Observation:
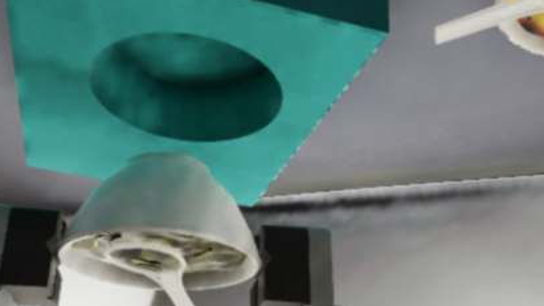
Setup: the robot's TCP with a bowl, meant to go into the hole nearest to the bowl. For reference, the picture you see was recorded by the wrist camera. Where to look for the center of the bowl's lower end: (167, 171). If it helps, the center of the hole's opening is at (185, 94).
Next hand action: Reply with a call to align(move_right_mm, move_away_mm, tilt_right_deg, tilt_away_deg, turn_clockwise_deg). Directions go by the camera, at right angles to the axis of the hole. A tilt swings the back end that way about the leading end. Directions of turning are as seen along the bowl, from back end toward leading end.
align(1.7, -10.4, -3, 0, 0)
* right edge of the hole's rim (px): (280, 109)
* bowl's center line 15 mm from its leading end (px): (162, 234)
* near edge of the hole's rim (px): (195, 34)
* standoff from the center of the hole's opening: 14.2 mm
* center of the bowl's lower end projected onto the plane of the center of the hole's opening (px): (175, 117)
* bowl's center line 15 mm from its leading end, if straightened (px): (157, 234)
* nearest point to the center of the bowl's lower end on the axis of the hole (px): (177, 152)
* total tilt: 3.4 deg
